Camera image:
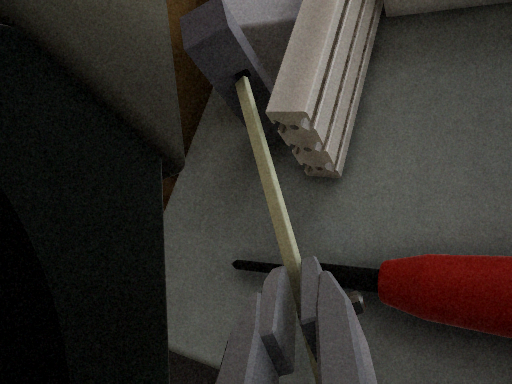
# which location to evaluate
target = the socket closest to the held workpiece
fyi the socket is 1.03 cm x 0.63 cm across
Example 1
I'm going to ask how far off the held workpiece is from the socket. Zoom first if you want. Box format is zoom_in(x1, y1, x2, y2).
zoom_in(190, 40, 290, 140)
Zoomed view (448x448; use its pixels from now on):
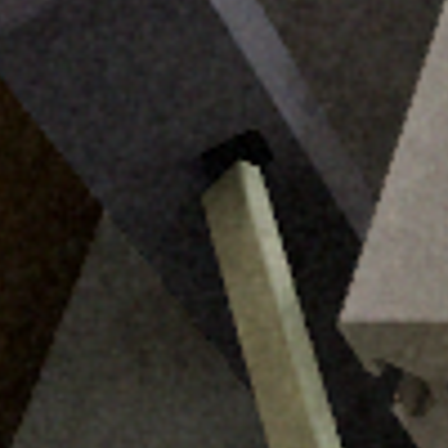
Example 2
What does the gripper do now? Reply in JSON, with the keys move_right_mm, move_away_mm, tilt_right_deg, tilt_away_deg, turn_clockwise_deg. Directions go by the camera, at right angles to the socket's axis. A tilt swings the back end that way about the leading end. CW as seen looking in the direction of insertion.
{"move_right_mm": 0.6, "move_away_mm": -0.9, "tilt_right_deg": -1, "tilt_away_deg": -6, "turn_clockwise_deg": 24}
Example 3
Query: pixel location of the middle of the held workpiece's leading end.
[229, 181]
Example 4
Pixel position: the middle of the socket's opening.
[229, 162]
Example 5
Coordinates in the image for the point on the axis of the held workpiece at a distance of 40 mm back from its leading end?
[303, 441]
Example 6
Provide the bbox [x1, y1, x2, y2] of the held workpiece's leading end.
[197, 154, 262, 206]
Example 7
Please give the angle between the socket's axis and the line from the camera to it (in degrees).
41.5°
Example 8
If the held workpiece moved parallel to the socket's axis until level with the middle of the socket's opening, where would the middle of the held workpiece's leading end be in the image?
[226, 168]
